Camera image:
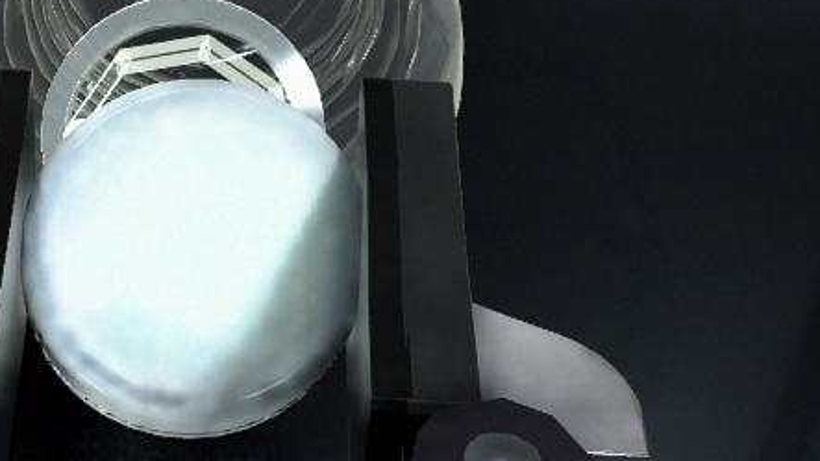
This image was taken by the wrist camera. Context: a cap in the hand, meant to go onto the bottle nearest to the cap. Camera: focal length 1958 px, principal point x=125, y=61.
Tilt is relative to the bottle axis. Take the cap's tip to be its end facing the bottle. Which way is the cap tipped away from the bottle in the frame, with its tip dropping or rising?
dropping
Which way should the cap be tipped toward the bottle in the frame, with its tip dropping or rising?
rising
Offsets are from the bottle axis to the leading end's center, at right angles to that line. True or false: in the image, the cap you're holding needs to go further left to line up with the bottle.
True
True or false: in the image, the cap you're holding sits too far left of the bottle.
False
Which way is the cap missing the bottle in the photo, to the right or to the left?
It's missing it to the right.
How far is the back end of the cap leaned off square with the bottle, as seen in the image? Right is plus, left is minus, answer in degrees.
1.7°
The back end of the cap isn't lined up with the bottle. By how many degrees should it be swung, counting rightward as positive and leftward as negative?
-1.7°
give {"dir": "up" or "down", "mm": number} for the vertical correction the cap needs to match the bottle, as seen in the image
{"dir": "up", "mm": 2.9}
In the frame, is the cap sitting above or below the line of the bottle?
Below
